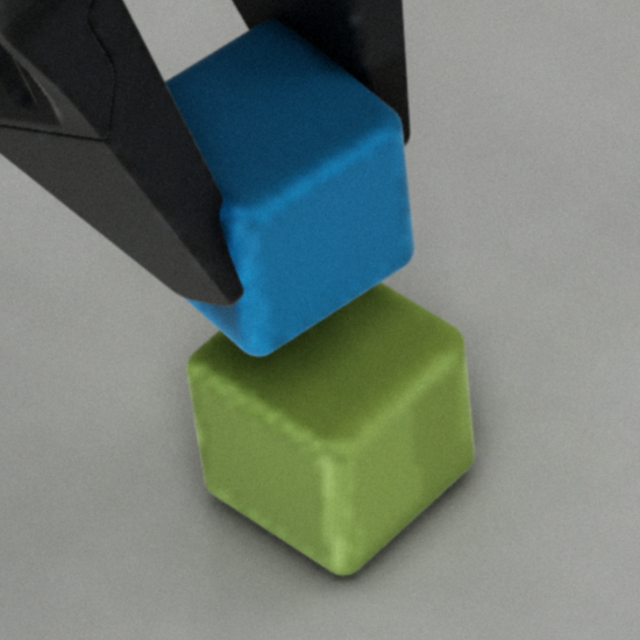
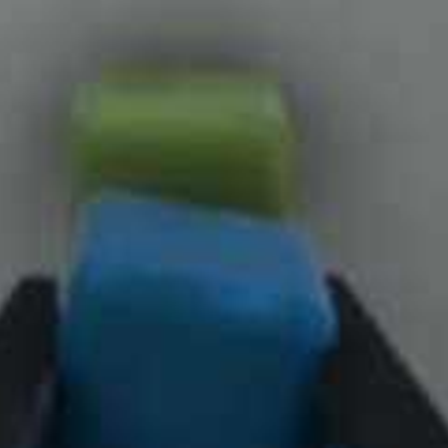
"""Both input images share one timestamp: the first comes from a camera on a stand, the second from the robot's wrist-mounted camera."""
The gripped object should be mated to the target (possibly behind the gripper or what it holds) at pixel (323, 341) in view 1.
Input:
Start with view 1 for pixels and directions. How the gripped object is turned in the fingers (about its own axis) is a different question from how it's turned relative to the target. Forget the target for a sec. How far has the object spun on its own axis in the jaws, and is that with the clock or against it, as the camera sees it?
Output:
12 degrees with the clock
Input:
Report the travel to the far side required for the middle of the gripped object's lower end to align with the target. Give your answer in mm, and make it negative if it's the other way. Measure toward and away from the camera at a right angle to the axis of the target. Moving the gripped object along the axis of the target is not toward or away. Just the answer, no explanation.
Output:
-4.6
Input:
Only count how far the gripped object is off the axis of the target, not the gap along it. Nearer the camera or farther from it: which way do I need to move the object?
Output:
Nearer the camera.
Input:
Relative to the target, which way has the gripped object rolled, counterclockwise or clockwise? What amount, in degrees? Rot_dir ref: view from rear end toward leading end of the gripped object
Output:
clockwise, 9°
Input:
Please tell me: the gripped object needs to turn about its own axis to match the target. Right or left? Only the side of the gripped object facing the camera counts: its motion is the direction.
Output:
right
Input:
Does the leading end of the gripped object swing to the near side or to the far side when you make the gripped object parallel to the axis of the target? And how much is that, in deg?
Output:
0°
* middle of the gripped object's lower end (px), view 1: [276, 262]
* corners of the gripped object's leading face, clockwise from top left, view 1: [132, 259], [294, 158], [421, 264], [257, 370]
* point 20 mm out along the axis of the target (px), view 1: [308, 231]
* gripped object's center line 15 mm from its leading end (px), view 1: [264, 177]
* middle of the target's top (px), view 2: [177, 222]
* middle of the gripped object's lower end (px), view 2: [179, 306]
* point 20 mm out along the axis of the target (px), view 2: [180, 284]
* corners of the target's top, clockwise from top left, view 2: [73, 120], [287, 125], [278, 322], [71, 316]
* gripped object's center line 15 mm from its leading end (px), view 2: [180, 362]
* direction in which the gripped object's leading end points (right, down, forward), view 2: [0.08, -0.24, 0.97]
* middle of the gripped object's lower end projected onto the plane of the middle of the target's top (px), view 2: [177, 273]
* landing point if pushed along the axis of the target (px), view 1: [284, 319]
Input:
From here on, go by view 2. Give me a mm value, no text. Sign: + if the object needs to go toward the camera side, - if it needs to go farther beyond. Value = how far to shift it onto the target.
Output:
6.4
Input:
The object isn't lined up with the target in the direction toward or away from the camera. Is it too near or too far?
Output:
Too far
